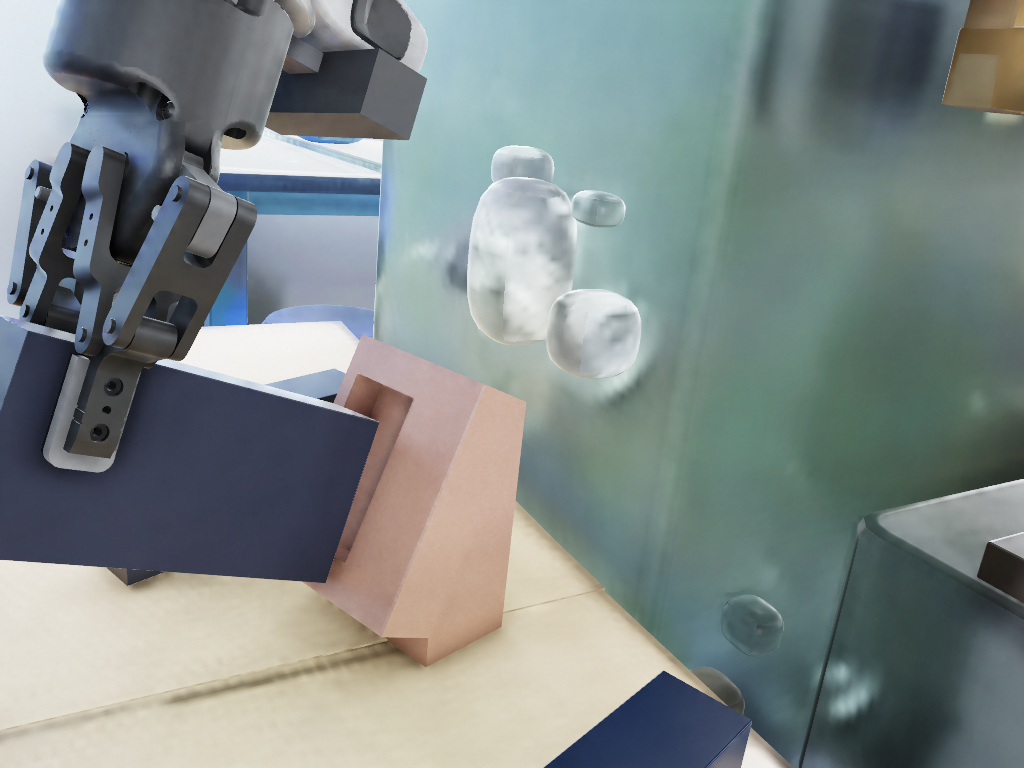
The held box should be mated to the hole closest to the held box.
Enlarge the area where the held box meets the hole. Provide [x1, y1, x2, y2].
[0, 208, 560, 768]
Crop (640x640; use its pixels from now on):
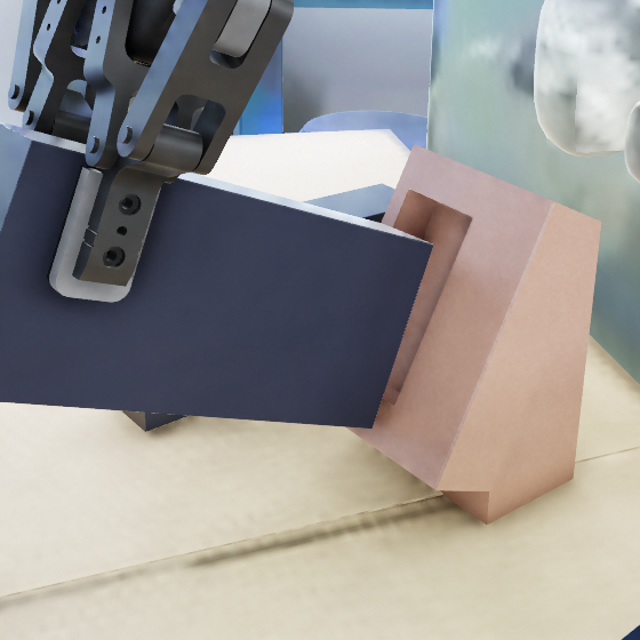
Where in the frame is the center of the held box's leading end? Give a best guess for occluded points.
(378, 323)
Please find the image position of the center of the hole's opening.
(401, 294)
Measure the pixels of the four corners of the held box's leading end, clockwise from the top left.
(383, 223), (434, 244), (372, 429), (324, 398)
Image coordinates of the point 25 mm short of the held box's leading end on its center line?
(327, 315)
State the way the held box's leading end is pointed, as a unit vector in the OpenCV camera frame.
[0.62, 0.22, 0.75]
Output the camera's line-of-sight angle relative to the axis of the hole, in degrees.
44
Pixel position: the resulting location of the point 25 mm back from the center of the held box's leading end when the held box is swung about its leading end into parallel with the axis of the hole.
(332, 314)
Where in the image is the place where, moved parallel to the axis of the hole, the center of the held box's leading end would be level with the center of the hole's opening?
(392, 326)
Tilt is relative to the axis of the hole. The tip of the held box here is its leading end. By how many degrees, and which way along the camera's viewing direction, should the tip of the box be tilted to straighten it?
6° away from the camera
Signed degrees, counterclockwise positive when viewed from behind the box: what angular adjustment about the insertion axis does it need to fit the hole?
-3
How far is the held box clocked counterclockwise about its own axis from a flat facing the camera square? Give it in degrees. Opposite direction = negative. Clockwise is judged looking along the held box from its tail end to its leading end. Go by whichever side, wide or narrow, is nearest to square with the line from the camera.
-11
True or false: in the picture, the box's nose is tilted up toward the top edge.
True
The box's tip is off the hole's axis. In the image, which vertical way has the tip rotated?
Up
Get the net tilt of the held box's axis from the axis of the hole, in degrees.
6
